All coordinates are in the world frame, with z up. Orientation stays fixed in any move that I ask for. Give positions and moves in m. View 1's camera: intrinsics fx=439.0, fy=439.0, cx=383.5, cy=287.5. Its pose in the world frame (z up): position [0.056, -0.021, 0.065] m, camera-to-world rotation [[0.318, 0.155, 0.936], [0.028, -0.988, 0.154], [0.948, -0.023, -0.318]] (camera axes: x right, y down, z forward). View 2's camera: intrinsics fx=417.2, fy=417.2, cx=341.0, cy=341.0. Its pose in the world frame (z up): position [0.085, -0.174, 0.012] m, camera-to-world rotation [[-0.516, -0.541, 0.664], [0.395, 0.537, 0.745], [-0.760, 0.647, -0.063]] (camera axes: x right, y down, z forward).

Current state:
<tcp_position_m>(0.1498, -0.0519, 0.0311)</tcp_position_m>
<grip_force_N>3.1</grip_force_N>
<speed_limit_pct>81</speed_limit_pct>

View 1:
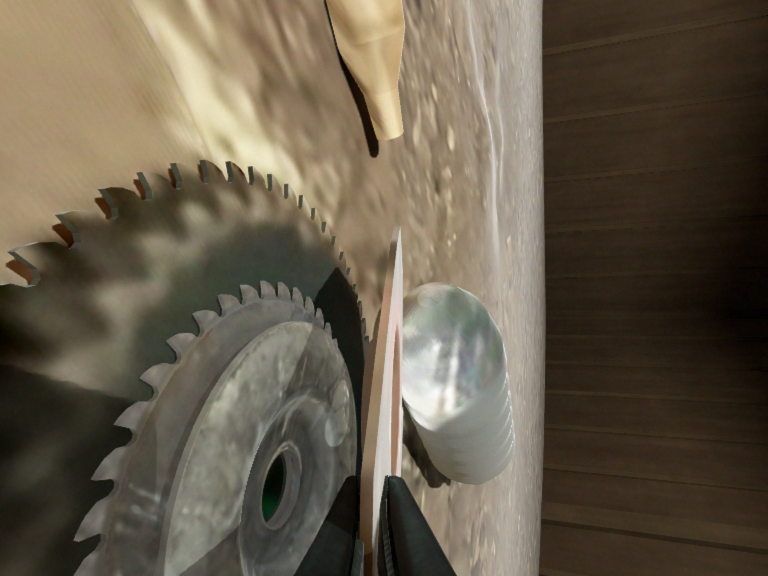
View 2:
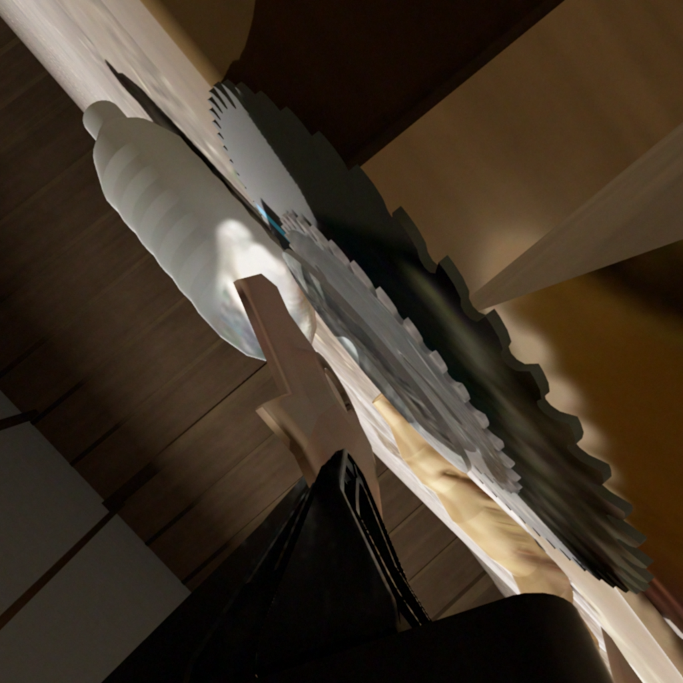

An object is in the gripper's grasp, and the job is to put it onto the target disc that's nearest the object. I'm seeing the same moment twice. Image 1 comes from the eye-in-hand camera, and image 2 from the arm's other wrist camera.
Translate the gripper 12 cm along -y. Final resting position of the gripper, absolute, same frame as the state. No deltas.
(0.1498, -0.1719, 0.0311)
